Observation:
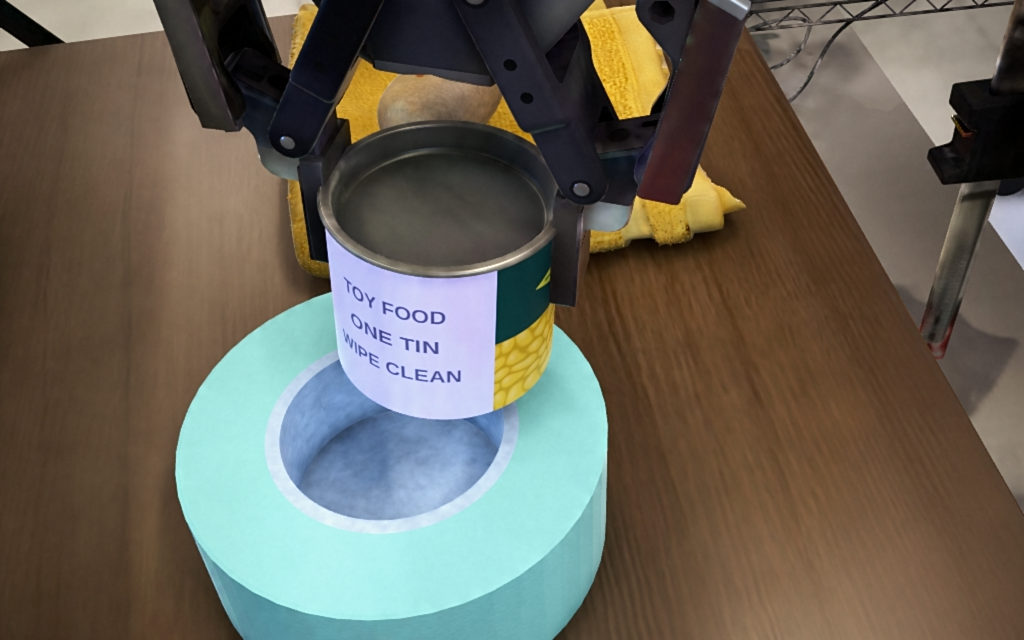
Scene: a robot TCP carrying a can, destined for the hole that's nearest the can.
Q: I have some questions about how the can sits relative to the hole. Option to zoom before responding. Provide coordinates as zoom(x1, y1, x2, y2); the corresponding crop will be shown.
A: zoom(30, 10, 660, 640)
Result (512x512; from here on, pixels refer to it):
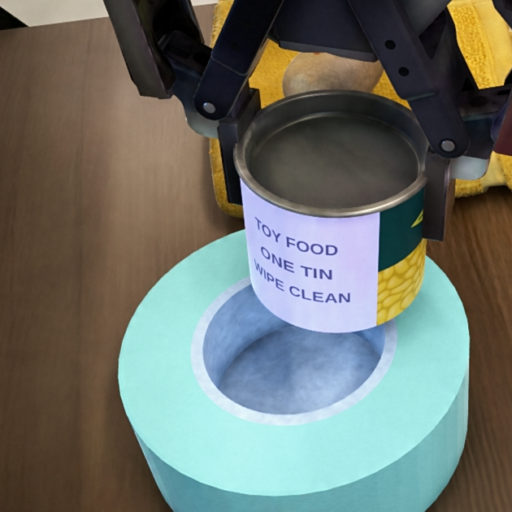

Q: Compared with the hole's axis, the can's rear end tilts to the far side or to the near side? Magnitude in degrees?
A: 1 deg to the far side

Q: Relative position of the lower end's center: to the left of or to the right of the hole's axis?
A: Right

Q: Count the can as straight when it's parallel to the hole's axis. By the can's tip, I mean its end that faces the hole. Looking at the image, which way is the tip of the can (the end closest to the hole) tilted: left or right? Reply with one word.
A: left

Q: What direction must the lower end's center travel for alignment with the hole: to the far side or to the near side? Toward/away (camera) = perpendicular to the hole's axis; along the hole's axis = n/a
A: Near side

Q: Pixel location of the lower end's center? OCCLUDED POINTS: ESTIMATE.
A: (337, 268)

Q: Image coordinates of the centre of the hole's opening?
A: (294, 338)

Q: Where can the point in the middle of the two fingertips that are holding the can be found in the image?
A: (342, 215)

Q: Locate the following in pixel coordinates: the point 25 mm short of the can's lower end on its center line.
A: (336, 217)

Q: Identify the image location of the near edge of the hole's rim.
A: (304, 413)

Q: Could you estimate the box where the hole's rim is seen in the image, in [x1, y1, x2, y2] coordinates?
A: [202, 271, 385, 414]

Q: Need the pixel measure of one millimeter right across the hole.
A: 2.7

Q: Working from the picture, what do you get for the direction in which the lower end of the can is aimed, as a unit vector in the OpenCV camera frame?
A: [-0.03, 0.72, 0.70]

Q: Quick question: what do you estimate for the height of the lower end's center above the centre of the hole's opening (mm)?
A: 19.7

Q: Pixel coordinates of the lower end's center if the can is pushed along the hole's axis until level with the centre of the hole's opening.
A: (342, 303)

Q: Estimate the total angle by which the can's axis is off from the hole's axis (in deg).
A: 5
